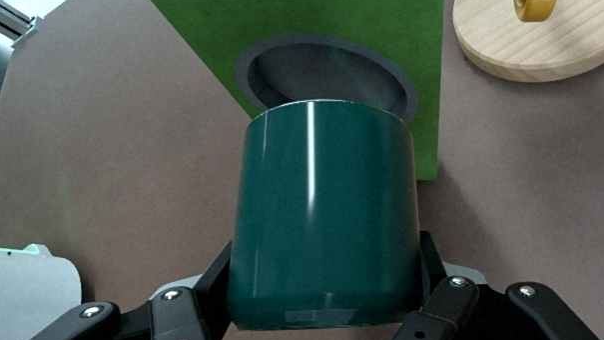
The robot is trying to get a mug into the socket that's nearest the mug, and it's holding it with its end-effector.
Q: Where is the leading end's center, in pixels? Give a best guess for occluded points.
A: (330, 143)
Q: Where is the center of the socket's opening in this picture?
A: (328, 97)
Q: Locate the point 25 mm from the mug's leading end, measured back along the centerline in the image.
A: (330, 197)
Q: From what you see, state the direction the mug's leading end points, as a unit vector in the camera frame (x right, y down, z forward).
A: [-0.04, -0.90, 0.43]
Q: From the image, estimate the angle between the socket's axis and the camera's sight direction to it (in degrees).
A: 59°
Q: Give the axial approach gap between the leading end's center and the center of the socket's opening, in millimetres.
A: 26.7 mm
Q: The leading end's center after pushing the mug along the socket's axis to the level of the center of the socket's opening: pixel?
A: (340, 93)
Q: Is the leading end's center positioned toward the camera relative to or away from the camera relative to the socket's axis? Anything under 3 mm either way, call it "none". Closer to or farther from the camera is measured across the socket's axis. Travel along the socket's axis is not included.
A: Toward
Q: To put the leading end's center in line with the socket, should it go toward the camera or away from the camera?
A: Away
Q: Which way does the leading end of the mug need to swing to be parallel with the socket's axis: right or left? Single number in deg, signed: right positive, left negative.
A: 8
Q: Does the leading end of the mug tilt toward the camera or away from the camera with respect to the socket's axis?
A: Away
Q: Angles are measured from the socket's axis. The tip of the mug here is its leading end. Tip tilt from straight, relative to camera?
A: 3° away from the camera.
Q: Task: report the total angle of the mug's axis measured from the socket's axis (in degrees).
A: 9°
